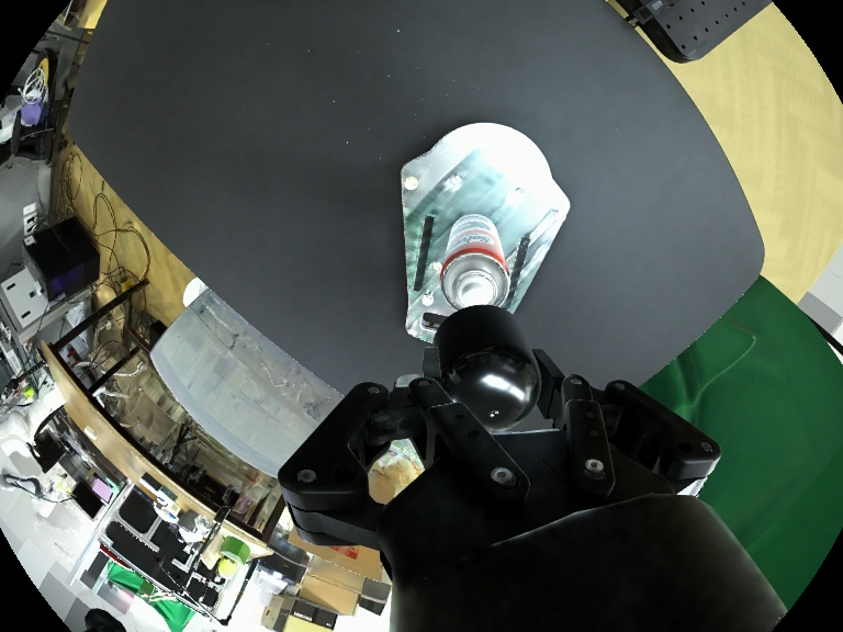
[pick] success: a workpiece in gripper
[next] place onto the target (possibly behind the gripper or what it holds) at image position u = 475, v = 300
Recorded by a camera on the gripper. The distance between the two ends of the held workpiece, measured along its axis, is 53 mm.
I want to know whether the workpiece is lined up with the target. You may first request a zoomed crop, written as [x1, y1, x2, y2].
[390, 250, 560, 420]
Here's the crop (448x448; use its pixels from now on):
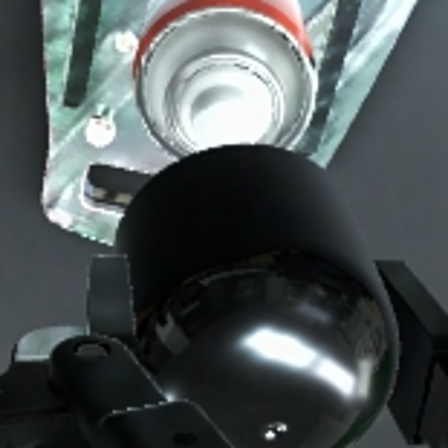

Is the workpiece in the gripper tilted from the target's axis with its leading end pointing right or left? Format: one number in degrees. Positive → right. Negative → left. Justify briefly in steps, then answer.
Leading end at (236, 250)
50 mm back along its center line: (272, 421)
If it were straight, that would be at (235, 415)
The difference has a component of 36.9 px right
At about 5.91 px/mm, that's 36.9 / 5.91 = 6.2 mm
Its tail end leans asin(6.2 / 50) = 7° that way, so its leading end points left
Answer: -7

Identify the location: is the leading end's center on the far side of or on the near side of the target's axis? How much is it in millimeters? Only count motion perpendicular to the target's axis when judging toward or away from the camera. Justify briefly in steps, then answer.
Leading end at (236, 250), target at (224, 132)
Gap along the axis ≈ 39.0 mm
Pushed straight on, it lands at (234, 165)
Its miss has a component of 33.1 px to the far side
Scale that way ≈ 3.55 px/mm
Offset = 33.1 / 3.55 = 9.3 mm
Answer: 9.3 mm to the far side

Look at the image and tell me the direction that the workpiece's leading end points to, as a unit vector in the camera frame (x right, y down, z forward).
[0.02, -0.50, 0.86]

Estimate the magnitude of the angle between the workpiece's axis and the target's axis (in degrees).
7
